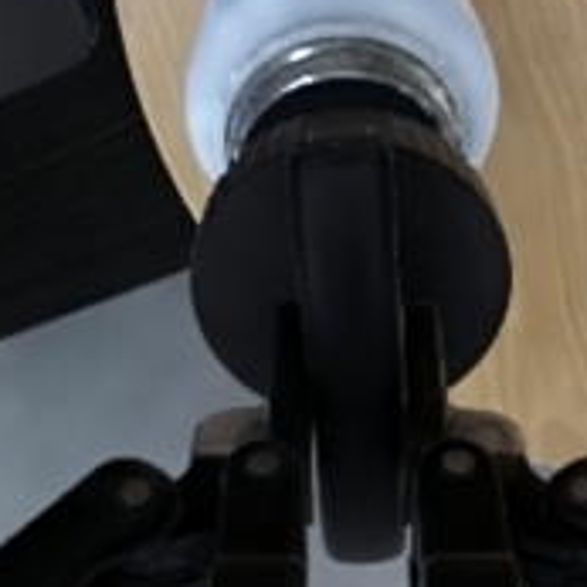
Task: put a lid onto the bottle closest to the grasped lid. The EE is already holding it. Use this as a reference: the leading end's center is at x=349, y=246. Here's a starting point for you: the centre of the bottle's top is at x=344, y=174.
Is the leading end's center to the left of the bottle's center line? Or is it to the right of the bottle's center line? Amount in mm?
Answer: right, 1 mm

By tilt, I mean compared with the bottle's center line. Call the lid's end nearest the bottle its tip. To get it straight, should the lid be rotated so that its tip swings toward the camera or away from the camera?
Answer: Toward the camera

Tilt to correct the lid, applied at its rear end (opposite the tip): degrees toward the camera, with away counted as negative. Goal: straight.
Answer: -8.7°

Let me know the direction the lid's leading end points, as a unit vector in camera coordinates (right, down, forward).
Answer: [-0.01, -0.30, 0.95]

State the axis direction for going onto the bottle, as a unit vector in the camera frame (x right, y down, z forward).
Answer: [-0.02, -0.44, 0.90]

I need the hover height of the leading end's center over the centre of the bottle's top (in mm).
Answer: 31 mm

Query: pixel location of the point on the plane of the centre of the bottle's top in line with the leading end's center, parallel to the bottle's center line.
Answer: x=346, y=176

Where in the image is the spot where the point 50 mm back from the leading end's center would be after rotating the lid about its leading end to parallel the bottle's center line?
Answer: x=355, y=399

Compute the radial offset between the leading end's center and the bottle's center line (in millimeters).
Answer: 1 mm
